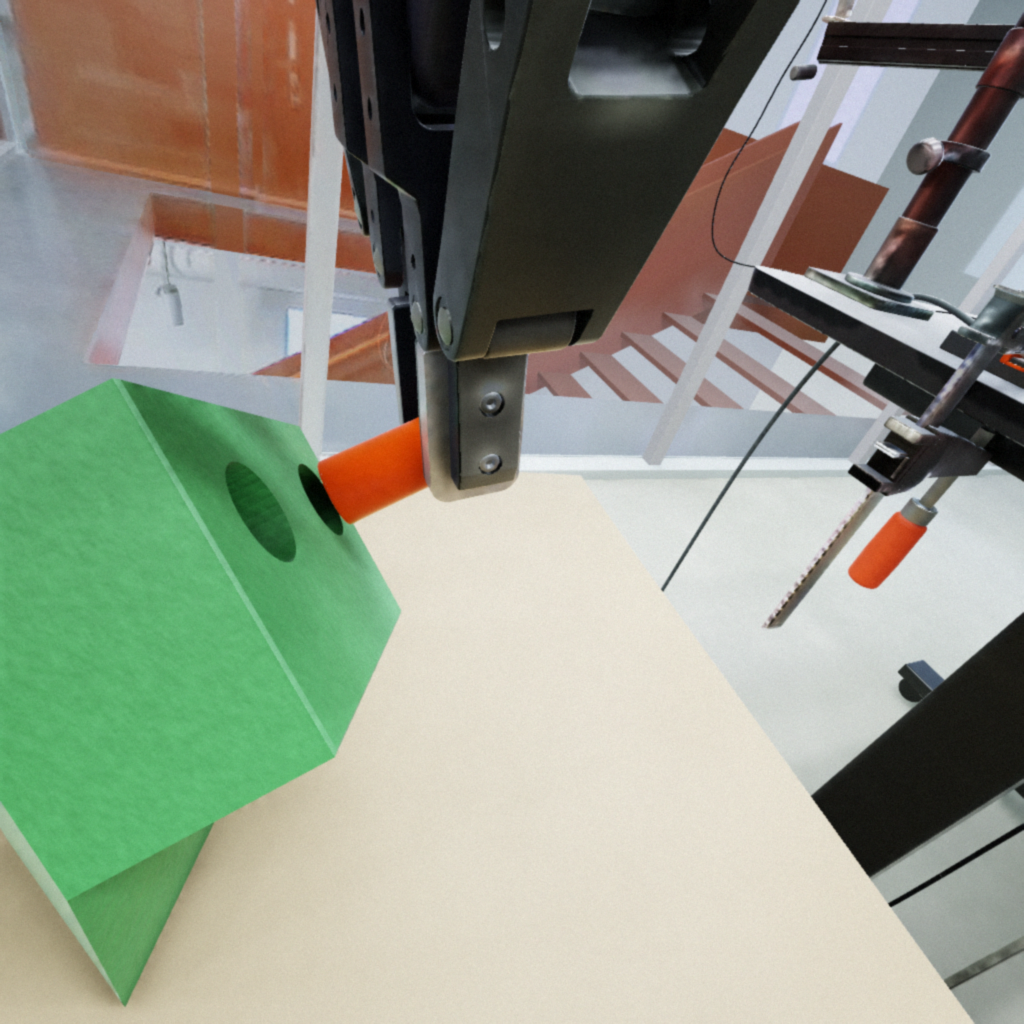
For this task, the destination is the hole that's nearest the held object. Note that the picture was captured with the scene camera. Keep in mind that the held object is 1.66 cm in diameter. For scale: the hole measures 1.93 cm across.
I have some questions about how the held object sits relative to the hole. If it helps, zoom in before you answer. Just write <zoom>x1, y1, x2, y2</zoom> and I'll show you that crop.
<zoom>270, 390, 460, 580</zoom>
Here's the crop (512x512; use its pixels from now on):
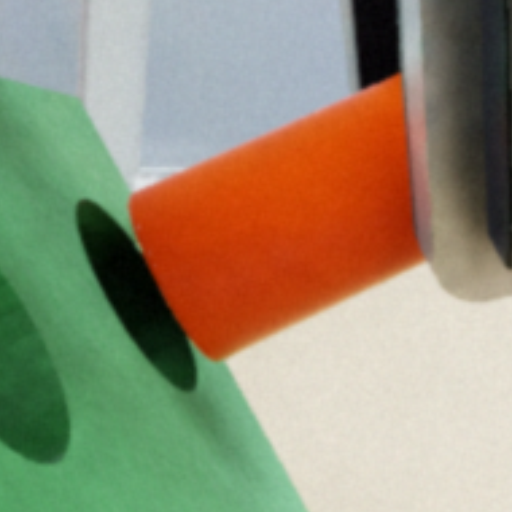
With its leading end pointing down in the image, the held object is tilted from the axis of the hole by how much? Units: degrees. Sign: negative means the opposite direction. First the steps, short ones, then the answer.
Leading end at (172,280)
20 mm back along its center line: (377,184)
If it were straight, that would be at (372,176)
The difference has a component of 9.5 px down in the image
At about 11.31 px/mm, that's 9.5 / 11.31 = 0.8 mm
Its back end leans asin(0.8 / 20) = 2° that way, so its leading end points up in the image
Final answer: -2
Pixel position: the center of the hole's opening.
(139,296)
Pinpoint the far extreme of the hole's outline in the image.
(161,284)
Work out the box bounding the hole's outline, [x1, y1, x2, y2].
[75, 198, 197, 392]
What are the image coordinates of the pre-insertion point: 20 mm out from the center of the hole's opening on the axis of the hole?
(340,192)
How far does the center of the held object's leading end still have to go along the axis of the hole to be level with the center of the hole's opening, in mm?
3.2 mm
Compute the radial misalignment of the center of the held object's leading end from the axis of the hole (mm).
0.1
